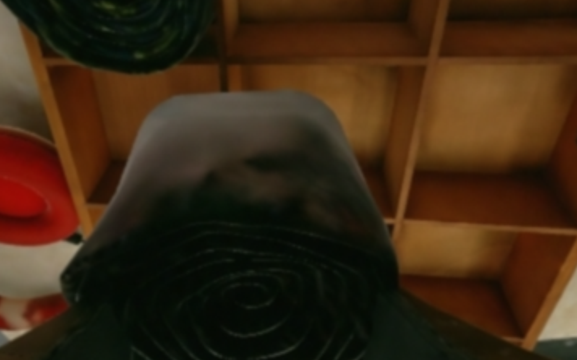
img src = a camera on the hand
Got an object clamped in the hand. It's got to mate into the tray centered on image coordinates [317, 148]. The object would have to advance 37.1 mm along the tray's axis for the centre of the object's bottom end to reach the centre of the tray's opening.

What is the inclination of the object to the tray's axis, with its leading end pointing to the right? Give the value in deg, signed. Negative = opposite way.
-7
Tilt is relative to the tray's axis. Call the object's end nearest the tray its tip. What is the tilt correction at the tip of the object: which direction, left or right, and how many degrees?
Right, 7°
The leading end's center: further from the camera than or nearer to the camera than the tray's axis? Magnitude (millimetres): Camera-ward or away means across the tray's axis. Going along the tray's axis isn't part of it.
nearer, 3.7 mm
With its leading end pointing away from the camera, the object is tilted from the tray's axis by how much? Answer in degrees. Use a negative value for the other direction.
1
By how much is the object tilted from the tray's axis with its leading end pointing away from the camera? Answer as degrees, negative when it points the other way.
1
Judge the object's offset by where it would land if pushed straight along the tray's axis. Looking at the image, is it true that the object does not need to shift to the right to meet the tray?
No
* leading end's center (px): [239, 183]
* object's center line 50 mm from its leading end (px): [241, 276]
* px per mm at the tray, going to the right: 2.2
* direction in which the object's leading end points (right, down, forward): [0.03, -0.56, 0.83]
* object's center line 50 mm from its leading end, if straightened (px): [221, 277]
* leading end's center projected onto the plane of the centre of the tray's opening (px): [248, 136]
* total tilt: 7 degrees
